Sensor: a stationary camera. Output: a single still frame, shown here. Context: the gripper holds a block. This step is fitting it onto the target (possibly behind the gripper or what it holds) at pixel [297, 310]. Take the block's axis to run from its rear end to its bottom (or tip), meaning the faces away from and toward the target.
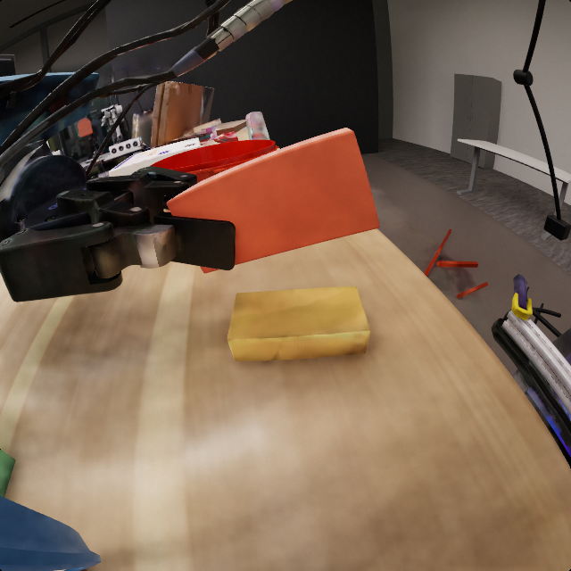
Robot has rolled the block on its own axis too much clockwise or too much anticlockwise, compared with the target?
clockwise
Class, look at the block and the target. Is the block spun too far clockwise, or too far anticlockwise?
clockwise
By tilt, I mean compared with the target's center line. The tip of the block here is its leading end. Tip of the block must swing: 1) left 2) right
1
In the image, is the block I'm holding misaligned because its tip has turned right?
Yes
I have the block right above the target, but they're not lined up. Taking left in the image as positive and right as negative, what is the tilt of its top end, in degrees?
16°
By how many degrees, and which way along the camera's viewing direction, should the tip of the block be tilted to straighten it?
7° away from the camera
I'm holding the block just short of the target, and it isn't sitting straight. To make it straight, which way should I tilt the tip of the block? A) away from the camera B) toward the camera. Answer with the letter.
A
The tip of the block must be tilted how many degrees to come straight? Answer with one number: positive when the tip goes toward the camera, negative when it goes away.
-7°
